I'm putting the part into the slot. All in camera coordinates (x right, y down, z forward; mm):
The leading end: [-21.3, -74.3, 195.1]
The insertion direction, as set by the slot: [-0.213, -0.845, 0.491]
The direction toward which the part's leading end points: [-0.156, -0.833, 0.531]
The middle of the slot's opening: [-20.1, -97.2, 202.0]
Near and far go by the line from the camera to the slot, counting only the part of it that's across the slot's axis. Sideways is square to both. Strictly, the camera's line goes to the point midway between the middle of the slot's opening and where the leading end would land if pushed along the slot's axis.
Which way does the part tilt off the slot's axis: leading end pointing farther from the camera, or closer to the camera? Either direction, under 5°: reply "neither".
neither

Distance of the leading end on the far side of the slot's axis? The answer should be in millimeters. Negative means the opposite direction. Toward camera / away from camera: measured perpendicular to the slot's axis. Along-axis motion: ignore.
+4.7

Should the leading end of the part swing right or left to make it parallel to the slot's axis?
Left

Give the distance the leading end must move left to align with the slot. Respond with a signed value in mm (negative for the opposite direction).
-6.8
